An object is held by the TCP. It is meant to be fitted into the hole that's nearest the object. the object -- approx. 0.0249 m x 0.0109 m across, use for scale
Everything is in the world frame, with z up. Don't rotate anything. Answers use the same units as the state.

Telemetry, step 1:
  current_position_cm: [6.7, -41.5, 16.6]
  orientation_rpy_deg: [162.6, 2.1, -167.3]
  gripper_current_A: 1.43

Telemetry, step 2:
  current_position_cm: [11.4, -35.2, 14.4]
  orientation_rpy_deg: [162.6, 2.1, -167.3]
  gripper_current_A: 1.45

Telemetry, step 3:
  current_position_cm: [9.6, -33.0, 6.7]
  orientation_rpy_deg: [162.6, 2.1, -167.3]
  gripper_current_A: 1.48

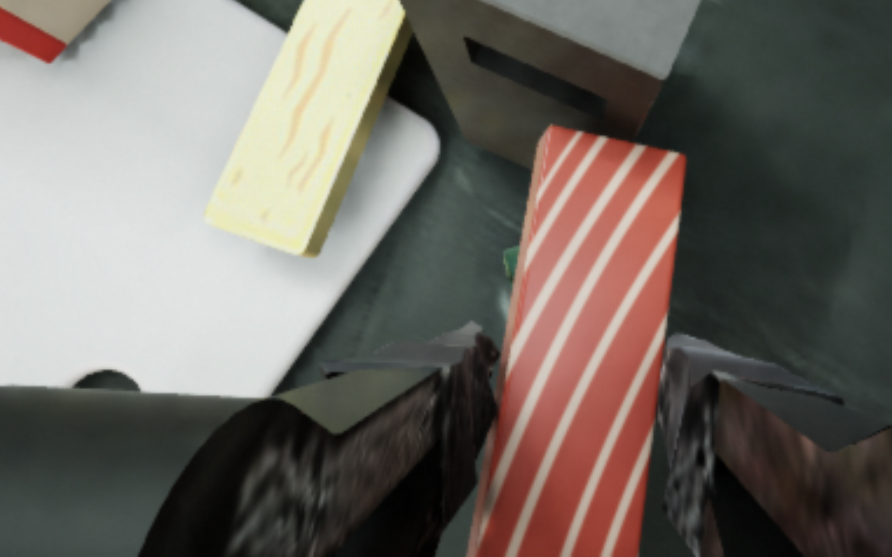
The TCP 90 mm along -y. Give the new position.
[9.6, -42.0, 6.7]

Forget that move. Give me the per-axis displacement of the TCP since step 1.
[2.9, 8.5, -9.9]

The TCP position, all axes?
[9.6, -33.0, 6.7]
